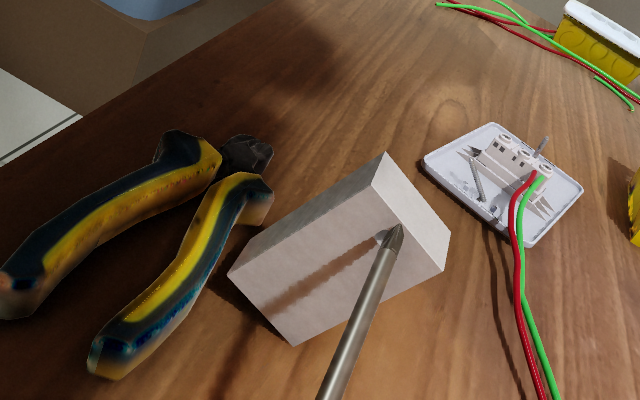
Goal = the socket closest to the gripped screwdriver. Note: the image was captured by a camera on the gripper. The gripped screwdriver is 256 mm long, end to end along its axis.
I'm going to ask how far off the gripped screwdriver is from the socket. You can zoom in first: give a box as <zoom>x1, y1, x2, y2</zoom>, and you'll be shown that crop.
<zoom>340, 170, 470, 300</zoom>
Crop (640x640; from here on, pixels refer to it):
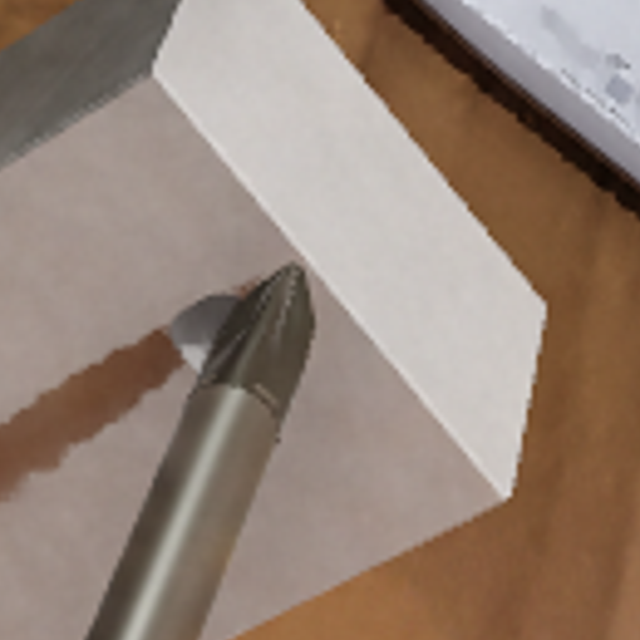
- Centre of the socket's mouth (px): [222, 338]
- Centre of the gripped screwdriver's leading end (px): [295, 267]
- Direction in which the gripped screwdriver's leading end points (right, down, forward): [0.35, -0.59, 0.73]
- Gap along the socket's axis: 1 mm
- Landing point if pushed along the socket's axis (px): [297, 258]
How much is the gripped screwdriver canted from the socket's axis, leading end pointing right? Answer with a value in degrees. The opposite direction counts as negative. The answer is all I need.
3
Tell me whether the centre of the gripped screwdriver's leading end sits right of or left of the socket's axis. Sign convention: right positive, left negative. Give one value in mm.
3
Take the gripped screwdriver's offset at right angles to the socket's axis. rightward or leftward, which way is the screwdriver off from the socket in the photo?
rightward
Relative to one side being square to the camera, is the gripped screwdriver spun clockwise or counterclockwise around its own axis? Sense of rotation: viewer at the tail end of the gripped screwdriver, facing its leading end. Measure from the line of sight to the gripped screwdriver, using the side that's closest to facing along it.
Clockwise
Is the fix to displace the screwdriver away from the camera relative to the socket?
Yes
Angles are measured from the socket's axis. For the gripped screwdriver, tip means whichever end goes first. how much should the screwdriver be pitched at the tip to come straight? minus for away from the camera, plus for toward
-10°
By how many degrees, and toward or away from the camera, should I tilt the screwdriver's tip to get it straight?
10 degrees, away from the camera.
